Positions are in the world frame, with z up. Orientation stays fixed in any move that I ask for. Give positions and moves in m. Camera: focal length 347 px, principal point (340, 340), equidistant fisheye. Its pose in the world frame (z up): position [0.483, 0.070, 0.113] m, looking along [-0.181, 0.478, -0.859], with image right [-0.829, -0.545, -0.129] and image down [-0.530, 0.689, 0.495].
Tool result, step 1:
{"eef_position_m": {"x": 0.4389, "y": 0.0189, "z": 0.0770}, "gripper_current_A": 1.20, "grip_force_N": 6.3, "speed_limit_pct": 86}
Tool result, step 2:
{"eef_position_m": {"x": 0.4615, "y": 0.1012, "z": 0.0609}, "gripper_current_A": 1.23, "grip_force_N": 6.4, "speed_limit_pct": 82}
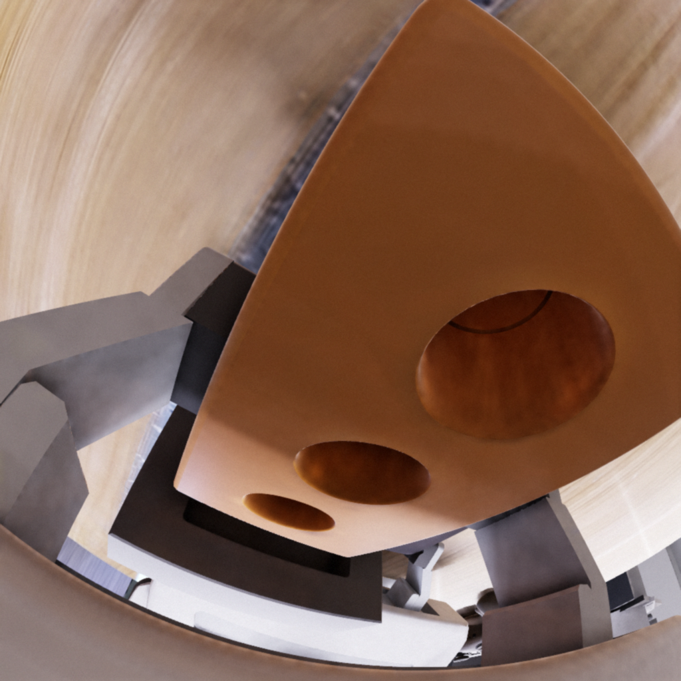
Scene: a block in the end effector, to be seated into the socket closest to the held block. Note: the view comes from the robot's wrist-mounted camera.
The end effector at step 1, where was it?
{"x": 0.4389, "y": 0.0189, "z": 0.0770}
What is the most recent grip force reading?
6.4 N
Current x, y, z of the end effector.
{"x": 0.4615, "y": 0.1012, "z": 0.0609}
